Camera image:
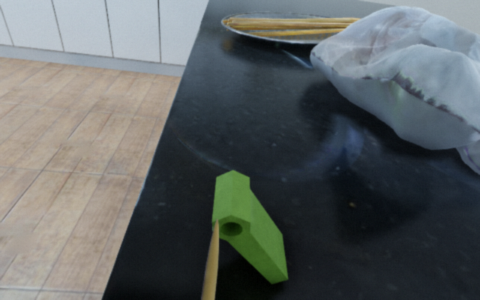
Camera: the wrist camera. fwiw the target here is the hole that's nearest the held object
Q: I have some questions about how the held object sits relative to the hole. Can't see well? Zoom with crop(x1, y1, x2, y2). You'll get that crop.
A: crop(160, 160, 260, 260)
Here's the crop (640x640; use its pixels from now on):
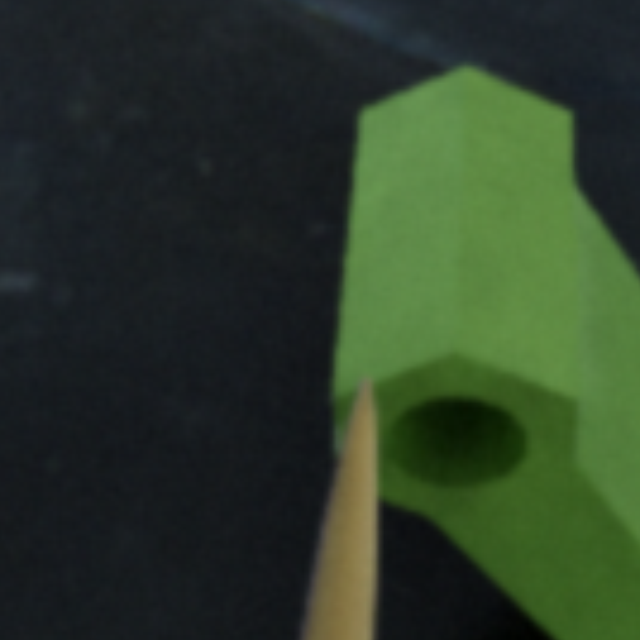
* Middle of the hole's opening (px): (457, 443)
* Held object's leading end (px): (366, 380)
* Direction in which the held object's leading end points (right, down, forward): [0.00, -0.51, 0.86]
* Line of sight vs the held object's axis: 45°
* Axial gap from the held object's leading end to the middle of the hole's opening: 1 mm
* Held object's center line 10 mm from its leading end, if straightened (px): (355, 514)
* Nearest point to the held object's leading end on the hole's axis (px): (456, 461)
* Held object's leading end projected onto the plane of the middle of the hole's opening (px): (368, 363)
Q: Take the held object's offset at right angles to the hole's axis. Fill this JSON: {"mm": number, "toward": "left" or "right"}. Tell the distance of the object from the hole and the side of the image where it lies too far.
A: {"mm": 6, "toward": "left"}
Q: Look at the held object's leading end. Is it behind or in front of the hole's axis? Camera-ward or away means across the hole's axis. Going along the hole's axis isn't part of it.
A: In front
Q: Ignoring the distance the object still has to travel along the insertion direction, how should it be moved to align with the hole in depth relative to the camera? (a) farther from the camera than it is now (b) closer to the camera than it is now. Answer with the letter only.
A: a
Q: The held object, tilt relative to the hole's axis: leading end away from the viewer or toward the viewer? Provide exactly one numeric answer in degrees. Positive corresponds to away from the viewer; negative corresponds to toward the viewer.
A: +6
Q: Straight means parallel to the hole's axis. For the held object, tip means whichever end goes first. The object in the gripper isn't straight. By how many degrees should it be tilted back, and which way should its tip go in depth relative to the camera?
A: 6°, tip toward the camera
